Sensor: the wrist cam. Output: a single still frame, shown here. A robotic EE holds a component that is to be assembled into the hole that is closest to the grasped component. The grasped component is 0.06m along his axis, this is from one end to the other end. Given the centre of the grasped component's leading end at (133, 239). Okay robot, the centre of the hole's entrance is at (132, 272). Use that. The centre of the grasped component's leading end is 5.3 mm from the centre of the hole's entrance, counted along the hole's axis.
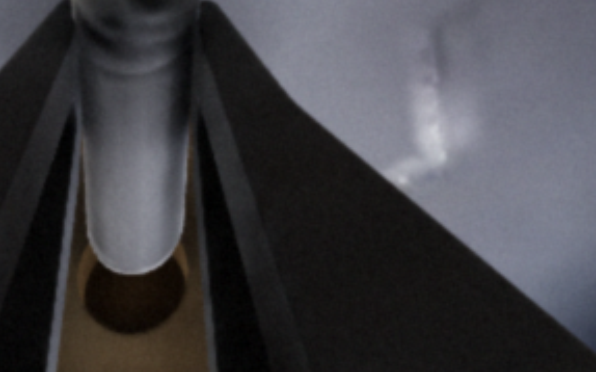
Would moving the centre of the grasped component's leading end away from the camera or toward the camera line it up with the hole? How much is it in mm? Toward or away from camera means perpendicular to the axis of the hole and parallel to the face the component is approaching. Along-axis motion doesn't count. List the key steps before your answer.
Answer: Leading end at (133, 239), hole at (132, 272)
Gap along the axis ≈ 5.3 mm
Pushed straight in, it lands at (134, 249)
Its miss has a component of 22.6 px away from the camera
Scale that way ≈ 6.16 px/mm
Offset = 22.6 / 6.16 = 3.7 mm
Final answer: Toward, 3.7 mm
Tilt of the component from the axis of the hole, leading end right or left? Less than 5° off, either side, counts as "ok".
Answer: ok
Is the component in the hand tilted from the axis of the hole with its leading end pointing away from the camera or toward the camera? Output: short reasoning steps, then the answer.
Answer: If it were straight, the component would be seen about 18° from end-on
It's seen about 34° from end-on
Its rear end leans 34 - 18 = 16° away from the camera, so its leading end points toward the camera
Final answer: Toward
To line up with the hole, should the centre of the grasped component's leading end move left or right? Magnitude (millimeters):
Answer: Left, 0.7 mm
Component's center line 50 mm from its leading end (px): (132, 14)
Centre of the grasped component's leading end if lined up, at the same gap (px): (131, 262)
